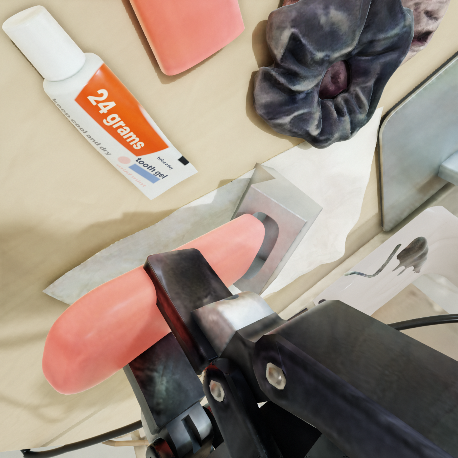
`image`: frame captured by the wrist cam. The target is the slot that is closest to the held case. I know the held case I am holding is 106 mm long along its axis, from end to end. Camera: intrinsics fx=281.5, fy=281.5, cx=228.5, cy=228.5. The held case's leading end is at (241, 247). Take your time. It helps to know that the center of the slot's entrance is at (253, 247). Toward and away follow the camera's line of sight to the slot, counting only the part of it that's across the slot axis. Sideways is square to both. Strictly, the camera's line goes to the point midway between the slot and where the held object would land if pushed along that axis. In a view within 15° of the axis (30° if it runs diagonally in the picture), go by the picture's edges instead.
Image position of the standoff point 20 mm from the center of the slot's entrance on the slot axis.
(236, 258)

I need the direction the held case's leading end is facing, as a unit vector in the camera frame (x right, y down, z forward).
[0.49, -0.24, 0.84]

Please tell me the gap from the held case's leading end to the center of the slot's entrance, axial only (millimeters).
2.7

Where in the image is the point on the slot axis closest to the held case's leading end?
(251, 248)

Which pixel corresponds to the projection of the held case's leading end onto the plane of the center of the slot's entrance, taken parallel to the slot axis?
(243, 246)

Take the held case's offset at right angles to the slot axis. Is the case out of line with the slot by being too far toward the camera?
No

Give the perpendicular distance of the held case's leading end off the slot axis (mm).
5.9
